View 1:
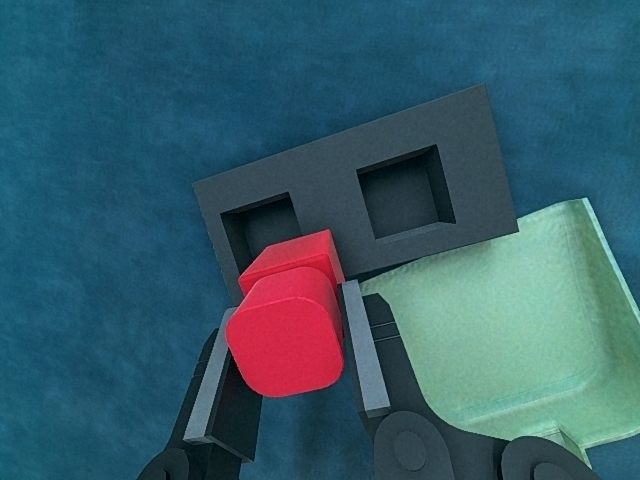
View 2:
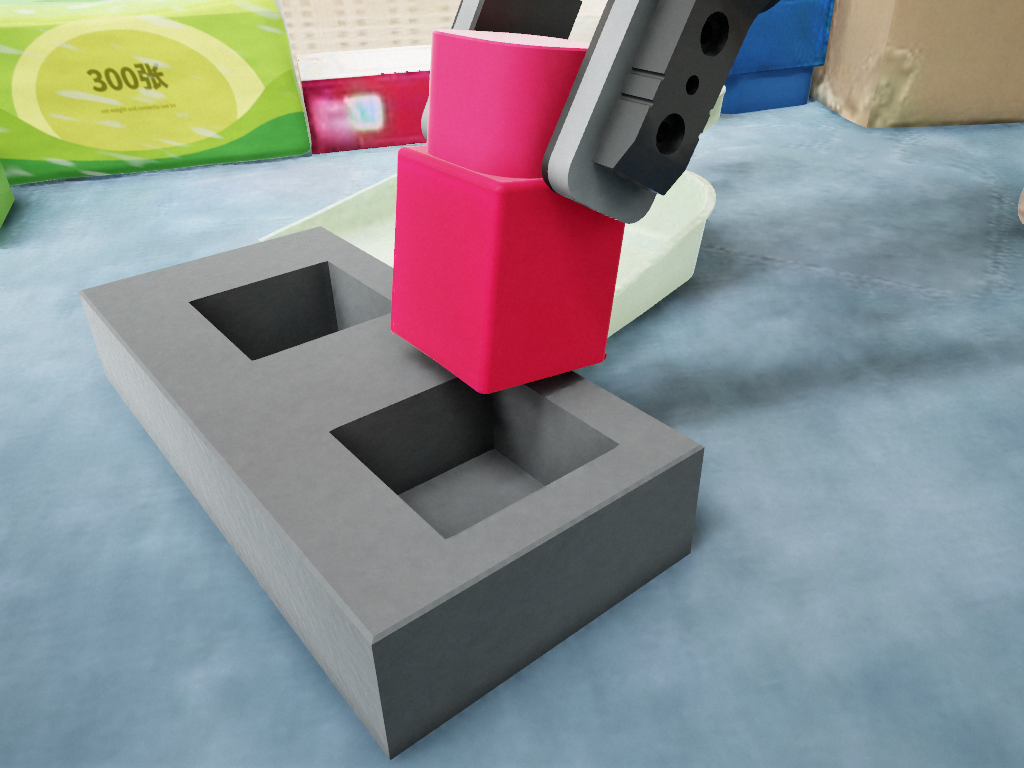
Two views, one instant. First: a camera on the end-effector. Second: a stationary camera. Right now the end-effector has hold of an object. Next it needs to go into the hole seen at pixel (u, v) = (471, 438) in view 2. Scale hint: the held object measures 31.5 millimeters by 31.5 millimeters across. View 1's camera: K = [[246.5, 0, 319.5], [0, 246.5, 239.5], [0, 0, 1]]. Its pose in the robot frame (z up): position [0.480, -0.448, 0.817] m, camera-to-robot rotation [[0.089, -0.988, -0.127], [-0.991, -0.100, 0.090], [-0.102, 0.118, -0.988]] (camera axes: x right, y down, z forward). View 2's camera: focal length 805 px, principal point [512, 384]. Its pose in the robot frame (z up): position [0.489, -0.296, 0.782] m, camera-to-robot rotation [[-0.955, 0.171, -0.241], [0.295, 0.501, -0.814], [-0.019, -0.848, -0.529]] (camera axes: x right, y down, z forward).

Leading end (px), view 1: [307, 268]
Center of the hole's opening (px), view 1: [264, 238]
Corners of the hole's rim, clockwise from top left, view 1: [219, 213], [288, 191], [311, 264], [242, 283]
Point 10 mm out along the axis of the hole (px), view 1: [257, 241]
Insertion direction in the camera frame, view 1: [0.10, -0.12, 0.99]
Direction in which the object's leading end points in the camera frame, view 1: [0.05, -0.26, 0.97]
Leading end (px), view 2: [497, 347]
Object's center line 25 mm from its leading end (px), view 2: [508, 226]
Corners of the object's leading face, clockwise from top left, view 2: [389, 333], [509, 309], [606, 361], [482, 396]
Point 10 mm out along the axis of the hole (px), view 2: [469, 390]
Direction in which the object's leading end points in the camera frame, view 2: [-0.09, 0.89, 0.44]
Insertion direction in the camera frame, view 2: [0.02, 0.85, 0.53]
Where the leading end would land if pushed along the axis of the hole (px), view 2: [497, 364]
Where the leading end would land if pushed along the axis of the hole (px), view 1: [308, 266]
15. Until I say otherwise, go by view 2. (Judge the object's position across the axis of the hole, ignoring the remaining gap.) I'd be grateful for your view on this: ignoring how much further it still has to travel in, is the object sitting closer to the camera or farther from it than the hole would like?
farther
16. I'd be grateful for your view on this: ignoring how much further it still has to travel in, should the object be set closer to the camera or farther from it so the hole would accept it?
closer
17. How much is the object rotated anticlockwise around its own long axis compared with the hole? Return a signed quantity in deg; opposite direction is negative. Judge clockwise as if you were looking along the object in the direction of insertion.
0
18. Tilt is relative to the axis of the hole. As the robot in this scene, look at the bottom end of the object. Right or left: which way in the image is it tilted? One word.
left
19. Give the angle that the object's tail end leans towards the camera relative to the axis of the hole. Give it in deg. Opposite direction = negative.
-5
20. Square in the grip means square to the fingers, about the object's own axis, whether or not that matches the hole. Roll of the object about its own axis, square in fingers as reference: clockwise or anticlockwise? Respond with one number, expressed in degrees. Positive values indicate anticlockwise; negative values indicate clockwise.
1
